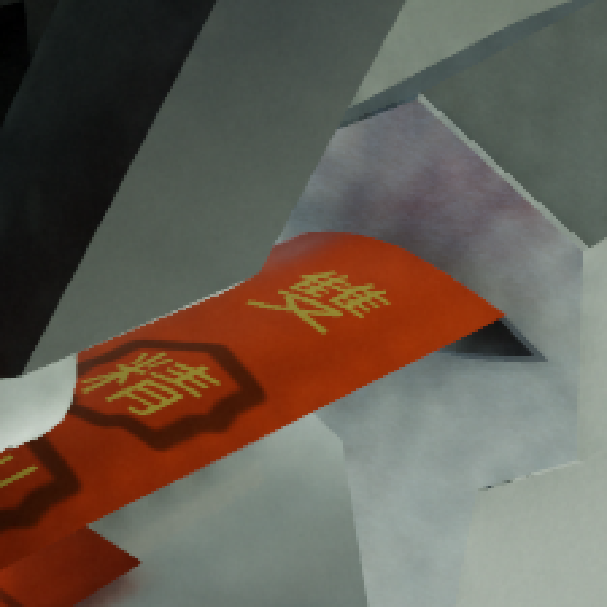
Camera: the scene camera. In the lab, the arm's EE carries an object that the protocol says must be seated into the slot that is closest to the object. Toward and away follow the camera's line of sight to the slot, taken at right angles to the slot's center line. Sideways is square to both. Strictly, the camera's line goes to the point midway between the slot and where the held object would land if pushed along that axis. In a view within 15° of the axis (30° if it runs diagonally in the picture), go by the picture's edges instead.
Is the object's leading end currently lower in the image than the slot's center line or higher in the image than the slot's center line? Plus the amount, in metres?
0.004 m higher
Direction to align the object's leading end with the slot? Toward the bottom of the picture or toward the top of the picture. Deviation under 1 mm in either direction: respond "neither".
Down
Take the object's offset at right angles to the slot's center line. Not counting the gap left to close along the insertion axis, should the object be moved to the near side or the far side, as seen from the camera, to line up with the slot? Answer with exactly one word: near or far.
far
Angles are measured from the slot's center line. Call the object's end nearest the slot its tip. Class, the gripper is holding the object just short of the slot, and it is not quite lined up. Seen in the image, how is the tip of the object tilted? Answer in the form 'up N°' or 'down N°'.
down 3°
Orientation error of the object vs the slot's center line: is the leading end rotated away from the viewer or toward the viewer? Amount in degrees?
2 deg toward
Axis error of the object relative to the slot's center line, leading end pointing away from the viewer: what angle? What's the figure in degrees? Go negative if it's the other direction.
-2
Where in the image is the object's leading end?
x=406, y=270
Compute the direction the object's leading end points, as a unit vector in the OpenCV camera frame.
[0.66, -0.30, 0.69]
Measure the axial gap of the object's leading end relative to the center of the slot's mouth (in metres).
0.003
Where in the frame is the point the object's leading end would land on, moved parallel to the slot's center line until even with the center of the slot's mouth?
x=422, y=260
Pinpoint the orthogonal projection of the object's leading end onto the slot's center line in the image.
x=398, y=317
